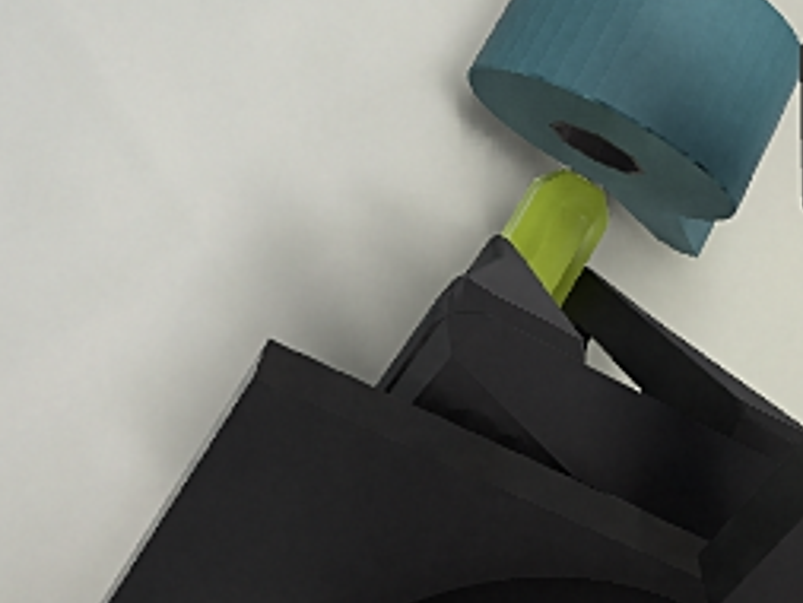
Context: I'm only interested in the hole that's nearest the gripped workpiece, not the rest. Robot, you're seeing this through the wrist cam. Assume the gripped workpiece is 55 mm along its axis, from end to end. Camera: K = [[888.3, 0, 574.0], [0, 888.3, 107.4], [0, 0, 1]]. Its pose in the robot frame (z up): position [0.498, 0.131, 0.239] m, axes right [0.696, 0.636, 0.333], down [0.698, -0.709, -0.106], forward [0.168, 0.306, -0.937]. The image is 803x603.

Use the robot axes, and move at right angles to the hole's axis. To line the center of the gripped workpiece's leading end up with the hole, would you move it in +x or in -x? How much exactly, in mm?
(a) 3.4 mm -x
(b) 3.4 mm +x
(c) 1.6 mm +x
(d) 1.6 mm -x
d
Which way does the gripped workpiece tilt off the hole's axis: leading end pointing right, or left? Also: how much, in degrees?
right, 2 degrees
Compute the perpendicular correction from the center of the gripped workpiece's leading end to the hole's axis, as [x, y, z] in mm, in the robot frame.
[-1.6, -0.4, 3.1]
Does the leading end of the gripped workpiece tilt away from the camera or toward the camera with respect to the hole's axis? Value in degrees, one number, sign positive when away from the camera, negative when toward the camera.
-14
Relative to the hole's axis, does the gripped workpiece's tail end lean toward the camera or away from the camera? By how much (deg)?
away, 14 degrees
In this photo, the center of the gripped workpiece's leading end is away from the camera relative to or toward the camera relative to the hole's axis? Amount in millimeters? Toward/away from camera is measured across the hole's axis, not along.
Can't tell exactly from this view: somewhere between 3.0 mm toward and 10.0 mm away. I'd look again from closer, or from another side.
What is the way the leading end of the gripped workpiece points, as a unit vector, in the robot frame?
[-0.25, 0.94, 0.25]
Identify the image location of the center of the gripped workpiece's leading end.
(584, 179)
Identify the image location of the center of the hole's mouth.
(596, 149)
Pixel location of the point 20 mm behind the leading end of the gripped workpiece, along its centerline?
(538, 257)
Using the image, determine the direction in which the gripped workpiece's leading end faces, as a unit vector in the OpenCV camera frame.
[0.51, -0.86, 0.01]
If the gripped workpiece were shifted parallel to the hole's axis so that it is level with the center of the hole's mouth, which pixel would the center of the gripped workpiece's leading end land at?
(597, 153)
